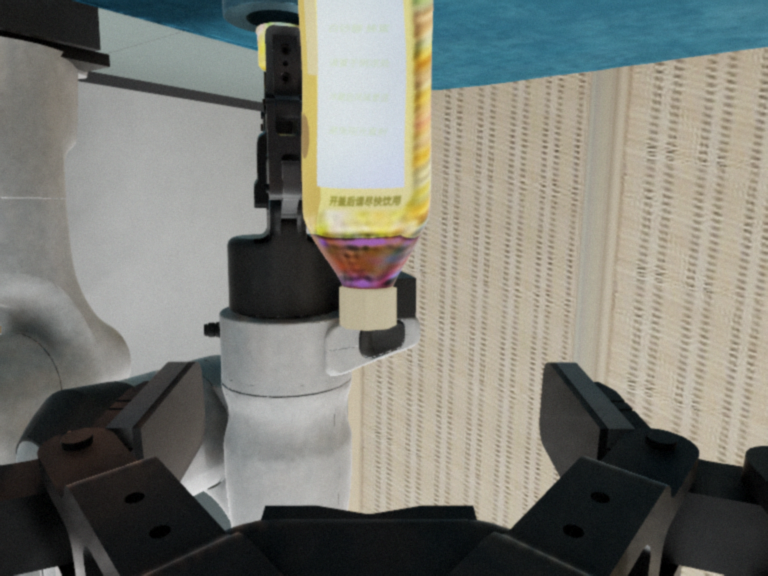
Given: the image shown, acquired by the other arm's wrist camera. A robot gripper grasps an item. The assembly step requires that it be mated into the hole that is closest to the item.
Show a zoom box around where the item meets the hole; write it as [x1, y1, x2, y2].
[200, 0, 350, 150]
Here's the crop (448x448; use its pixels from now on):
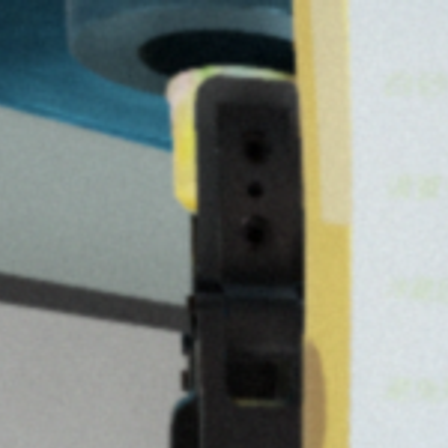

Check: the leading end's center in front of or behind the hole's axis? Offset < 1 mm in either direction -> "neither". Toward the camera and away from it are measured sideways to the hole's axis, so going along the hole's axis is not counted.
behind

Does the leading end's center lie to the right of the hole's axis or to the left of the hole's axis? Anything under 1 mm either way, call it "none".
right

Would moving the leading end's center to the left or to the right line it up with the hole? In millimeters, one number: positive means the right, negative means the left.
-3.0
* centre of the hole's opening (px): x=234, y=61
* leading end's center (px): x=249, y=91
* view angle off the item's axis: 75 degrees
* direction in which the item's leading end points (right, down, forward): [-0.01, -0.99, -0.14]
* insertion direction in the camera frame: [0.00, -0.99, -0.14]
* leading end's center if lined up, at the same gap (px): x=234, y=80
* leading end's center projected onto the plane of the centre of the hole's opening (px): x=249, y=72
